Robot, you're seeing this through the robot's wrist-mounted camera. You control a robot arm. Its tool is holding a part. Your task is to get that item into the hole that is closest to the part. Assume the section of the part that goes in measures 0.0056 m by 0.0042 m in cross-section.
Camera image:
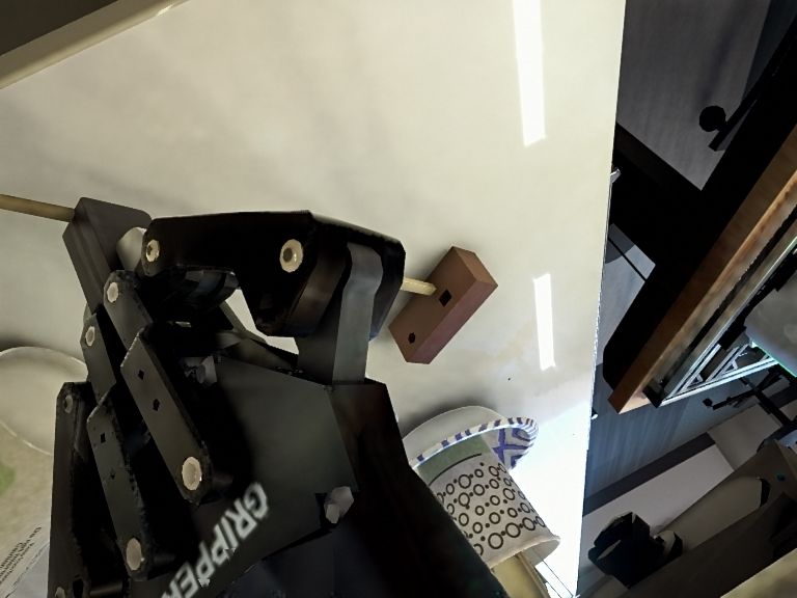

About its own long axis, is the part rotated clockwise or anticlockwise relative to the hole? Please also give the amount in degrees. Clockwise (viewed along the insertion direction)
Hard to tell from this view: somewhere between 3° clockwise and 31° anticlockwise. I'd look again from closer, or from another side.
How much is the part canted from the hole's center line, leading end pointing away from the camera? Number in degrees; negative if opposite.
12
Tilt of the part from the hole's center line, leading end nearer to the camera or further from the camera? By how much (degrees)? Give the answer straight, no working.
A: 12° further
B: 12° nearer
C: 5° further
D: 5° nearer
A
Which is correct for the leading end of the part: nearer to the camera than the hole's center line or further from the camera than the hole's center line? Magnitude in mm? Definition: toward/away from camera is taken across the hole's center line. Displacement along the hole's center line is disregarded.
Further, 10.4 mm
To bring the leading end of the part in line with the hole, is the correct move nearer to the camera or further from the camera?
Nearer
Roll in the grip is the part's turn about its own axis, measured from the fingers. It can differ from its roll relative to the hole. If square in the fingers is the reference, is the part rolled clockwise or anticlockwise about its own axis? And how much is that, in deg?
Hard to tell from this view: somewhere between 18° clockwise and 15° anticlockwise. I'd look again from closer, or from another side.
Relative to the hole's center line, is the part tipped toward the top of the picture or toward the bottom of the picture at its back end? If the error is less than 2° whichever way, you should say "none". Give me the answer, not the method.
none
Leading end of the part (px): (431, 289)
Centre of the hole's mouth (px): (445, 298)
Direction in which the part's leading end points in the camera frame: [0.60, 0.10, 0.80]
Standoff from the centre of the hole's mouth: 1.8 mm
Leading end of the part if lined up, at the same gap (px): (443, 297)
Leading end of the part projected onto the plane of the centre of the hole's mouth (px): (433, 290)
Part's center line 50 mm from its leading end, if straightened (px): (361, 274)
